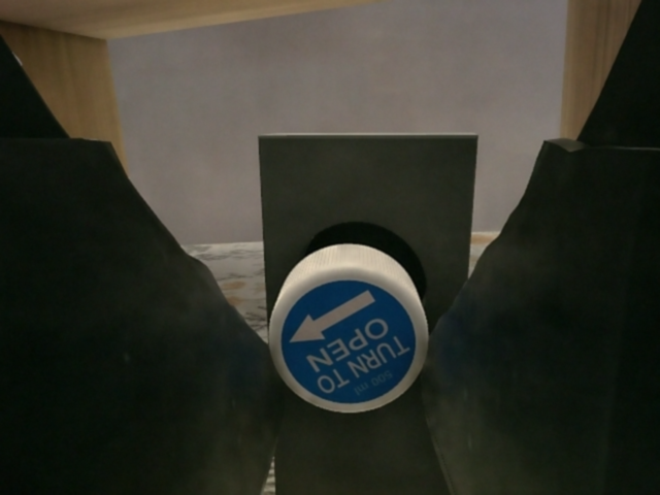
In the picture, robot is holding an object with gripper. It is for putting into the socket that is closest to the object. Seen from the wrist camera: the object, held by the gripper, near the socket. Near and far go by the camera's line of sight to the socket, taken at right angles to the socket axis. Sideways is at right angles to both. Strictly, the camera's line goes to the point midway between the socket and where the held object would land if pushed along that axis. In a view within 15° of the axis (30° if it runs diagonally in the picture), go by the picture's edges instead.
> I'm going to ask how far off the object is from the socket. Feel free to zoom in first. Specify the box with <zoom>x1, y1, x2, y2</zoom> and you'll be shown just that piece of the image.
<zoom>200, 200, 450, 450</zoom>
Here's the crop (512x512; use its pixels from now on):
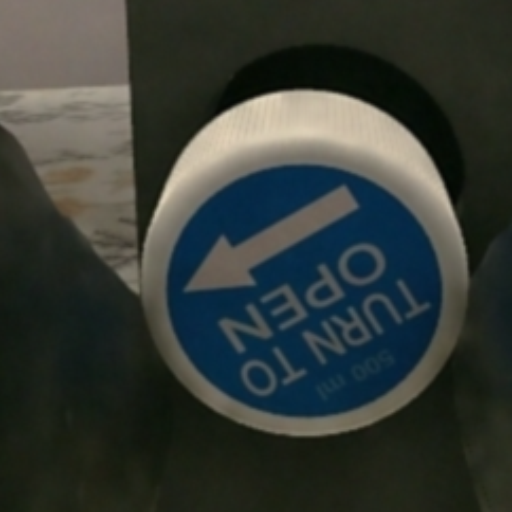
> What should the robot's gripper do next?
Tilt the object's rear end 9° left and 5° away from the camera, pivoting on its leading end. Move the object 1.8 mm towards the camera. Then guide it straight in.
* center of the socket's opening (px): [323, 180]
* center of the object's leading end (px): [304, 229]
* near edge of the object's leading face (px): [361, 100]
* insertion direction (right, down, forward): [0.21, -0.26, 0.94]
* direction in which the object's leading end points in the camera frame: [0.04, -0.25, 0.97]
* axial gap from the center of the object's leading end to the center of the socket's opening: 10.1 mm
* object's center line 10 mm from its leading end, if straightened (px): [285, 270]
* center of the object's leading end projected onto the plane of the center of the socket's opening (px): [319, 194]
